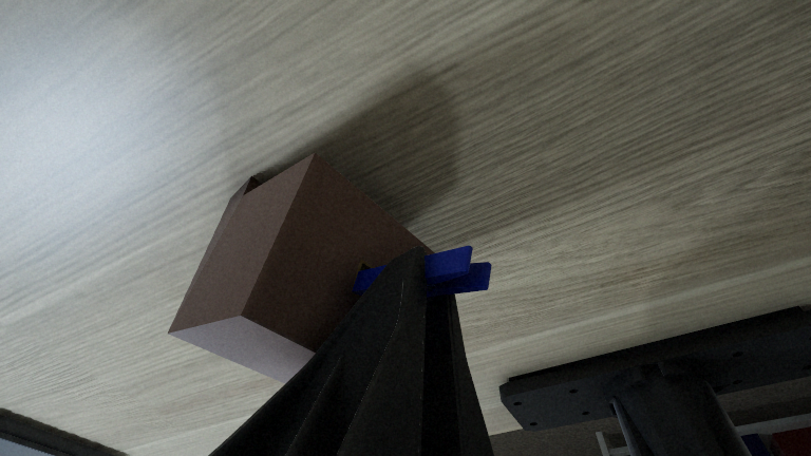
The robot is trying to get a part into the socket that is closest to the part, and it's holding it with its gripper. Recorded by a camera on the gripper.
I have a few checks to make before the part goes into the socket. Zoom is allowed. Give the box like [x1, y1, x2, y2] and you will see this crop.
[300, 200, 490, 390]
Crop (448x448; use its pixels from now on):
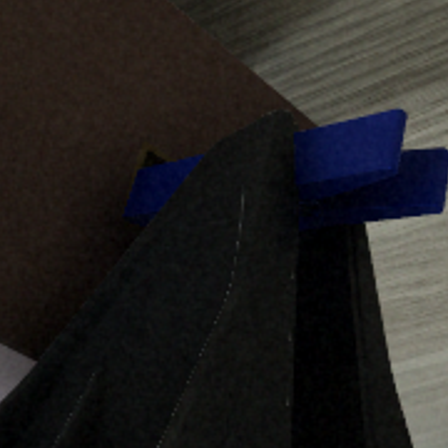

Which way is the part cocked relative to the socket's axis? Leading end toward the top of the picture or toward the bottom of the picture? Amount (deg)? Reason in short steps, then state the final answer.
Leading end at (151, 208)
30 mm back along its center line: (319, 178)
If it were straight, that would be at (320, 168)
The difference has a component of 10.2 px toward the bottom of the picture
At about 8.4 px/mm, that's 10.2 / 8.4 = 1.2 mm
Its tail end leans asin(1.2 / 30) = 2° that way, so its leading end points toward the top of the picture
So: Up, 2°

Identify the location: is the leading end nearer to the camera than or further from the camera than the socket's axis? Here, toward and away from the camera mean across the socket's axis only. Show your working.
Leading end at (151, 208), socket at (170, 205)
Gap along the axis ≈ 2.9 mm
Pushed straight in, it lands at (138, 211)
Its miss has a component of 33.3 px nearer to the camera
Scale that way ≈ 5.06 px/mm
Offset = 33.3 / 5.06 = 6.6 mm
So: Nearer

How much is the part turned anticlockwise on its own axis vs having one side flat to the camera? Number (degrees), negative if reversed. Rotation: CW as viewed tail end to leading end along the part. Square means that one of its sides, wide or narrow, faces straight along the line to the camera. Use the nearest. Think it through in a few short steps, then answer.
Across its leading end, its midline runs from (143, 233) to (159, 184)
Square to the camera, that would run from (156, 236) to (147, 181)
So it's rolled about 35° clockwise
So: -35
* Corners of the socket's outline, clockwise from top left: (148, 146), (211, 191), (193, 263), (125, 220)
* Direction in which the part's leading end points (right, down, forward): [-0.73, 0.21, 0.65]
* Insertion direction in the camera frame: [-0.74, 0.25, 0.62]
